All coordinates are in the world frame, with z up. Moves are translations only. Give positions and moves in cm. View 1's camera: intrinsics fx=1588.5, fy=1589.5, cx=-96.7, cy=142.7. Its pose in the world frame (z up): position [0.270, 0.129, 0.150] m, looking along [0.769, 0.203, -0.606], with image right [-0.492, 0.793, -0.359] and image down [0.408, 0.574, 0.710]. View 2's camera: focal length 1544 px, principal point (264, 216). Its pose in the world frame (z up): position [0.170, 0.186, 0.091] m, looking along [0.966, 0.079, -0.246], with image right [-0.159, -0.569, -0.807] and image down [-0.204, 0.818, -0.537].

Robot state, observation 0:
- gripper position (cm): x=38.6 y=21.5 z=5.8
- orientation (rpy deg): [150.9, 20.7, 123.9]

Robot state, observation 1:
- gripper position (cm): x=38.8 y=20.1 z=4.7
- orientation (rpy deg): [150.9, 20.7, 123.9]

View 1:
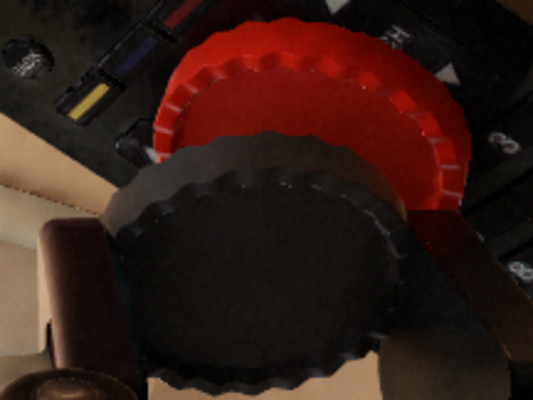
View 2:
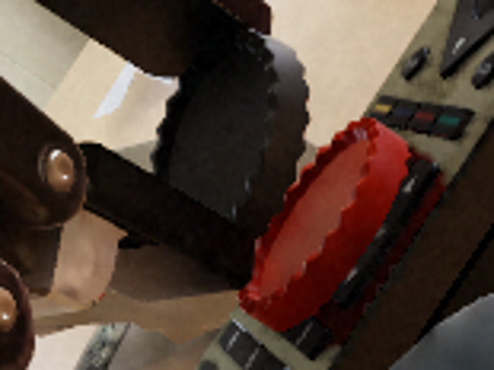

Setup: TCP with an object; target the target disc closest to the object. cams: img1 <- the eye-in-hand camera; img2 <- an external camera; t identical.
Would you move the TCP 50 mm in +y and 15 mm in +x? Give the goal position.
x=40.3 y=25.1 z=4.7

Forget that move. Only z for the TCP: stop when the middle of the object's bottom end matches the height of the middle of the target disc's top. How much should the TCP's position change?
x=0.0 y=0.0 z=-1.1
